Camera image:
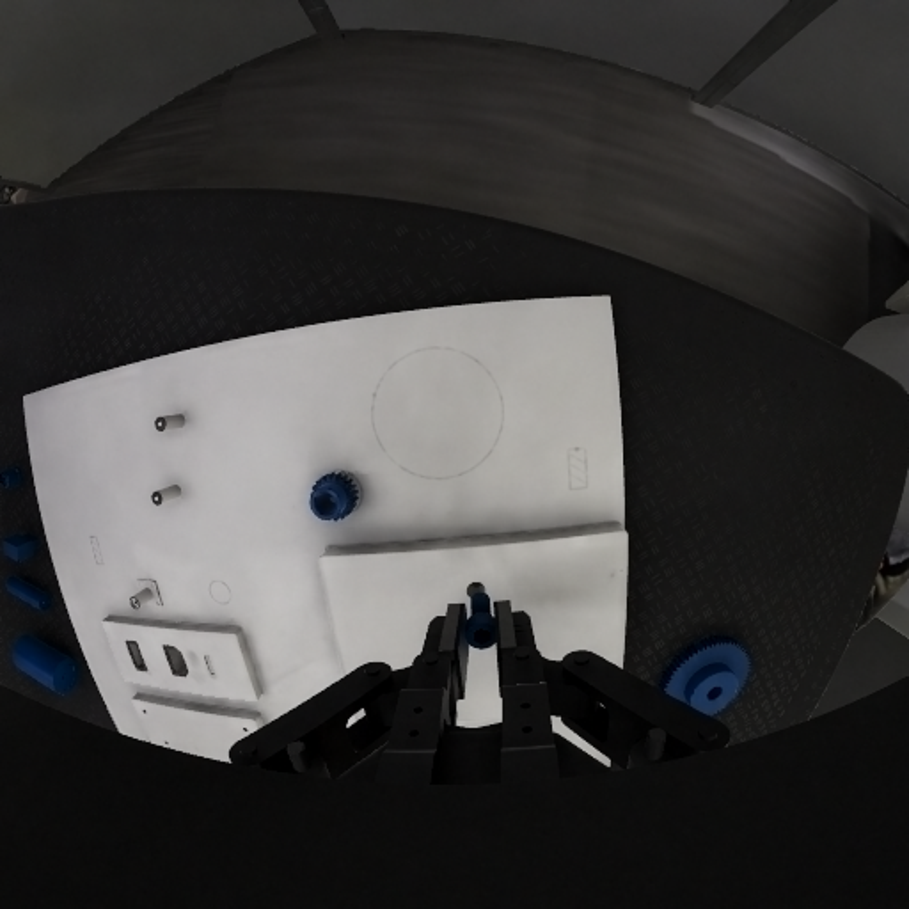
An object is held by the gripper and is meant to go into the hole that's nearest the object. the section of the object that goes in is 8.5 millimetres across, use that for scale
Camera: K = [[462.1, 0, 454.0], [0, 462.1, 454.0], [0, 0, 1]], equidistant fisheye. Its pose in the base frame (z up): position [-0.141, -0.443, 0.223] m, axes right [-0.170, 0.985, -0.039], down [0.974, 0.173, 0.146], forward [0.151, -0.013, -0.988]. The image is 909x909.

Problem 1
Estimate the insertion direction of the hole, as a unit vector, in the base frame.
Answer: [0.00, 0.00, -1.00]
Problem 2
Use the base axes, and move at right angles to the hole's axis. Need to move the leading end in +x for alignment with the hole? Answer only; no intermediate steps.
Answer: yes
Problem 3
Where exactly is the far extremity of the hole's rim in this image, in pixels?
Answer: (476,599)
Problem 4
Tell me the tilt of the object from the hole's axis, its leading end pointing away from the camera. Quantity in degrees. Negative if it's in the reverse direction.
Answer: -4
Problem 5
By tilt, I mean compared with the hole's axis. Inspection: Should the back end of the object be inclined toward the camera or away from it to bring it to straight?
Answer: The back end should be inclined 4° toward the camera.
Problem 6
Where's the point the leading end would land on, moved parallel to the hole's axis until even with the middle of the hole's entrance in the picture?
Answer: (479,583)
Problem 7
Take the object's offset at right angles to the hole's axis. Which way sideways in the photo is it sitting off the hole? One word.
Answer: right
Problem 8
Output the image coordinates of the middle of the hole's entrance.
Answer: (476,590)
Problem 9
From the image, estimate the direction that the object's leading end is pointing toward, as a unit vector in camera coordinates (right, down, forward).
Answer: [0.03, -0.22, 0.97]
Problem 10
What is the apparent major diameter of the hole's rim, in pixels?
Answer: 19 px
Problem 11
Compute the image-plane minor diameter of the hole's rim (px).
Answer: 17 px
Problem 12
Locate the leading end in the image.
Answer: (480,599)
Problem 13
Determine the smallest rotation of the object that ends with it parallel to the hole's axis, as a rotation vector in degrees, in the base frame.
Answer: [1, -4, 0]
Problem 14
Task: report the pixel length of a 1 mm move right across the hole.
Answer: 2.1
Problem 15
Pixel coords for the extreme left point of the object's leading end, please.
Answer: (470,599)
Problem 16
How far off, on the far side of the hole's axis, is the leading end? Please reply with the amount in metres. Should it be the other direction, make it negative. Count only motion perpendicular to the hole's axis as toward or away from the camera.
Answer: -0.0041
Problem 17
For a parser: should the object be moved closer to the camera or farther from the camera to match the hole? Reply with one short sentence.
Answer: It should be moved farther from the camera.
